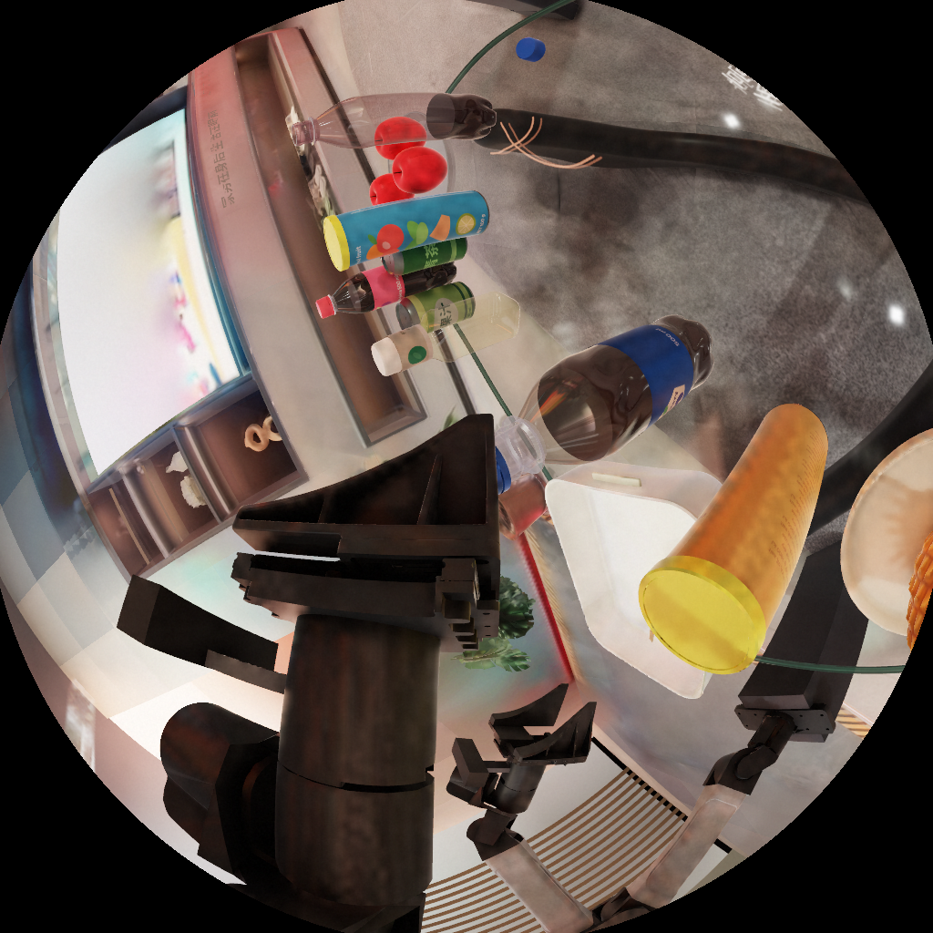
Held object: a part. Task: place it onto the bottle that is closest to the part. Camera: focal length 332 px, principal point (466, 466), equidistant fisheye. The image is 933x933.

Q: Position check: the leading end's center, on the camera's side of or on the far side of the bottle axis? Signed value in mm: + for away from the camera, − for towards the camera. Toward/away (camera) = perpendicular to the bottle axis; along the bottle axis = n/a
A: -0.2

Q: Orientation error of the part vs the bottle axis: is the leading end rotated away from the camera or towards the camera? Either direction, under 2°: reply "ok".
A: ok
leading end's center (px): (491, 462)
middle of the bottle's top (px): (495, 461)
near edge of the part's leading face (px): (502, 456)
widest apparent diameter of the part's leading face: 62 px
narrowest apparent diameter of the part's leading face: 24 px
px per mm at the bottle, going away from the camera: 0.8
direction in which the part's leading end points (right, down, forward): [0.83, -0.46, 0.31]
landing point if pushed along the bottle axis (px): (495, 460)
